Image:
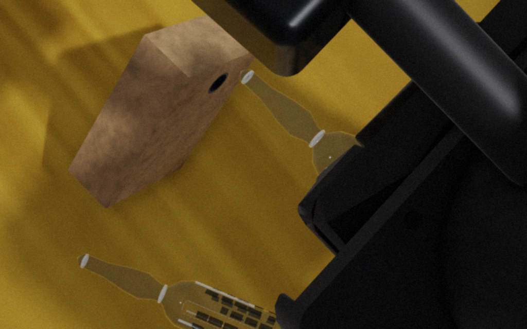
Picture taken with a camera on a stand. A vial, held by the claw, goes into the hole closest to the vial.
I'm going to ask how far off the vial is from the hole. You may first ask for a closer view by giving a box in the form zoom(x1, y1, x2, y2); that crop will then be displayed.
zoom(180, 0, 350, 170)
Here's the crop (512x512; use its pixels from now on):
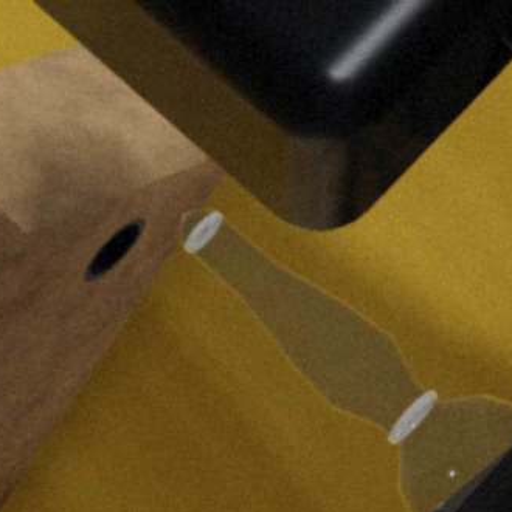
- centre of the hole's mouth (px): (114, 249)
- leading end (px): (182, 213)
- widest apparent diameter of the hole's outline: 68 px
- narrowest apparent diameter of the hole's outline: 19 px
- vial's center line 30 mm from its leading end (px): (397, 404)
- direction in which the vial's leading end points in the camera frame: [-0.73, -0.66, 0.19]
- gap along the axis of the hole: 4 mm
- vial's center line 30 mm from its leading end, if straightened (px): (391, 411)
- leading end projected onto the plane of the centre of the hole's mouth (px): (154, 186)

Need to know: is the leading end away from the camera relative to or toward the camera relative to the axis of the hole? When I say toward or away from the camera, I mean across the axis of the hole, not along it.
toward

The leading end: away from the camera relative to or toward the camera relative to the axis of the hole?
toward

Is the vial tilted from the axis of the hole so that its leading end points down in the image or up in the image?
down

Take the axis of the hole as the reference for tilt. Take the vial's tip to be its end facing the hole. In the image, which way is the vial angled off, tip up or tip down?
Tip down
